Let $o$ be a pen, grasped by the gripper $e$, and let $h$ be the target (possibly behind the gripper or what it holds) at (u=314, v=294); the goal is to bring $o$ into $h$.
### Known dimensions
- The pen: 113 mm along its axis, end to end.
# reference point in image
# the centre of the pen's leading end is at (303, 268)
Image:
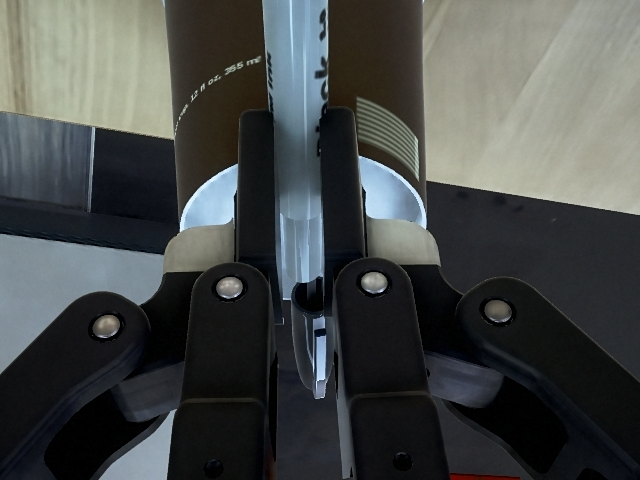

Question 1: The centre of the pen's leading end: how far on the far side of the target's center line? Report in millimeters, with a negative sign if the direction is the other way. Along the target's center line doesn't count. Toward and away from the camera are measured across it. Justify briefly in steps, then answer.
Leading end at (303, 268), target at (314, 294)
Gap along the axis ≈ 10.1 mm
Pushed straight in, it lands at (303, 290)
Its miss has a component of 4.7 px away from the camera
Scale that way ≈ 3.21 px/mm
Offset = 4.7 / 3.21 = 1.5 mm
=> 1.5
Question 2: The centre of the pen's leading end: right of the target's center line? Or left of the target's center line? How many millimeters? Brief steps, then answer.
Leading end at (303, 268), target at (314, 294)
Gap along the axis ≈ 10.1 mm
Pushed straight in, it lands at (303, 290)
Its miss has a component of 11.0 px left
Scale that way ≈ 3.83 px/mm
Offset = 11.0 / 3.83 = 2.9 mm
=> 2.9 mm left
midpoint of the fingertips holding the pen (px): (299, 144)
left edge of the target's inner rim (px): (294, 294)
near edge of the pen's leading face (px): (303, 282)
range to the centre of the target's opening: 19.6 cm
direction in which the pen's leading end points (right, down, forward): [0.00, 0.60, 0.80]
